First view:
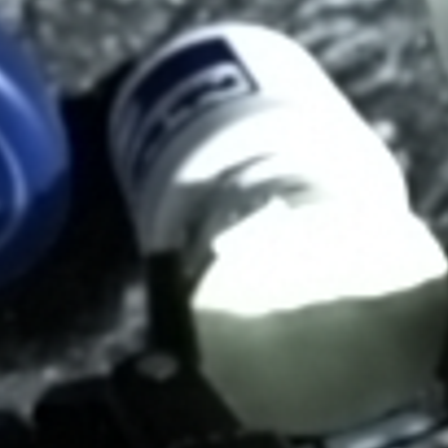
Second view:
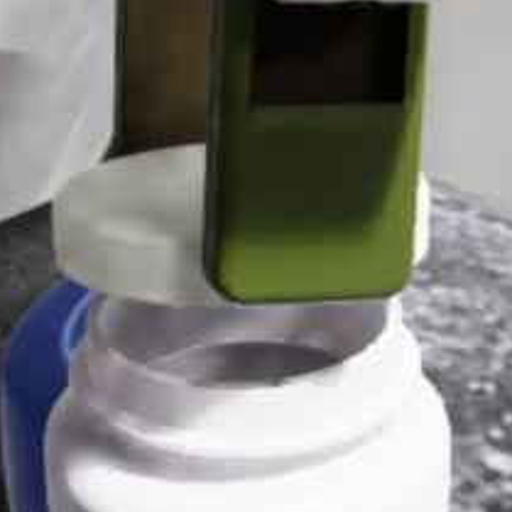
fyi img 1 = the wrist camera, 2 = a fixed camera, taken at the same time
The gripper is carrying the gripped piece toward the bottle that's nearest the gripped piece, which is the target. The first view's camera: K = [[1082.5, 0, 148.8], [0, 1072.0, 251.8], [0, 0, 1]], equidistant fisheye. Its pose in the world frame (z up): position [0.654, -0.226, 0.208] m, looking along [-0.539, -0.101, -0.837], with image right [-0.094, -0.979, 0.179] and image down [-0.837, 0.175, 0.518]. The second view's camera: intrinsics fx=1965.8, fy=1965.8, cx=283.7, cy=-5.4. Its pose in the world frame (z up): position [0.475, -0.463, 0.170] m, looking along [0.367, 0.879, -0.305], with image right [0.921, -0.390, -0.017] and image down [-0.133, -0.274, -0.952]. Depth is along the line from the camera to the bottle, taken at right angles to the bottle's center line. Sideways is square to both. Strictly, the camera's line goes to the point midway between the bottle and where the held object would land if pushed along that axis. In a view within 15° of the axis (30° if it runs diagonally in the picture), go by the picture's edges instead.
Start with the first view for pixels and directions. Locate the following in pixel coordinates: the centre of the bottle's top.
x=303, y=280

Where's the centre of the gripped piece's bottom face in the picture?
x=315, y=305

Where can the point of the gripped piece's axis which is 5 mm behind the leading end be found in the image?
x=320, y=322

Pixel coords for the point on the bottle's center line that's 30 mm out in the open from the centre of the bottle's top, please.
x=363, y=389

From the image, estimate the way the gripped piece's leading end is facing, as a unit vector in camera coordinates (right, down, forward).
[-0.04, -0.50, 0.86]

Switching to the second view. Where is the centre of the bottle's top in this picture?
x=243, y=311

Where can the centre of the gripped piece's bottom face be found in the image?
x=242, y=247

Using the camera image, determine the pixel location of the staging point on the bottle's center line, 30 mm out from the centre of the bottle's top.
x=237, y=70

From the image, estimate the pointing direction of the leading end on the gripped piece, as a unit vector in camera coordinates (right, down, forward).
[0.03, 0.99, 0.16]

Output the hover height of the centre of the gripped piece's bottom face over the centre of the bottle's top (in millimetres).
7.9

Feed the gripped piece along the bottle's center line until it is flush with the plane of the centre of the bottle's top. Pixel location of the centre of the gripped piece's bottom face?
x=244, y=308

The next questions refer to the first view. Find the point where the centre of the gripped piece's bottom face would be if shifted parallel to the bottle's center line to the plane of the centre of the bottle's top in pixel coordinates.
x=300, y=279

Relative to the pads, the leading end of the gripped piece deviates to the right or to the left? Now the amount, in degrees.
0 degrees

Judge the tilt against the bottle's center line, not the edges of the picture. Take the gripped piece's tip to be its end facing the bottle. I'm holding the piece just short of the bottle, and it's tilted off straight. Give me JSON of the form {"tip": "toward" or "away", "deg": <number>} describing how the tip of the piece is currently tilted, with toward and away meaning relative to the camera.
{"tip": "away", "deg": 5}

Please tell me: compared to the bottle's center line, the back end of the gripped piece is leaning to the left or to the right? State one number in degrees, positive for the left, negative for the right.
+6

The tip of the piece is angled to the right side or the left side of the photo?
It is angled to the right side.
